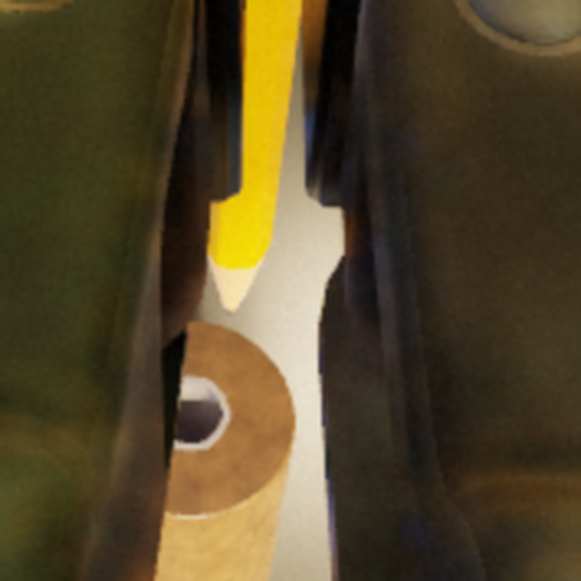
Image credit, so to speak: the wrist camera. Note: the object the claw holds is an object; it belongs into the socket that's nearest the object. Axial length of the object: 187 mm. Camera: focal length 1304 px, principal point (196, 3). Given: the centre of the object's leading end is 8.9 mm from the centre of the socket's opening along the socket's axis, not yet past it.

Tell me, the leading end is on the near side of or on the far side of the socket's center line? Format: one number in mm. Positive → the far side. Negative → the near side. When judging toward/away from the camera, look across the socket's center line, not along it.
8
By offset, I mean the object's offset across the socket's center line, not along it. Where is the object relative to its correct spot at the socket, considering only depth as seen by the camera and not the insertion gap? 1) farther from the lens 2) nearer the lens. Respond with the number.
1
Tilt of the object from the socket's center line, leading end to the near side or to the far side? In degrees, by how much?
far side, 5°
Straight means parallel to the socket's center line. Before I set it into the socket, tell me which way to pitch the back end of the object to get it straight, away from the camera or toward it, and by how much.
Away from the camera by 5°
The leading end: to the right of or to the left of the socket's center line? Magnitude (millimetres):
right, 4 mm
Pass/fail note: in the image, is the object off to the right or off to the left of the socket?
Off to the right
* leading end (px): (229, 314)
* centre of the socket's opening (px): (189, 412)
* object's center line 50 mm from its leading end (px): (253, 49)
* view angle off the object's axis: 28°
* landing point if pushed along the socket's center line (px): (226, 353)
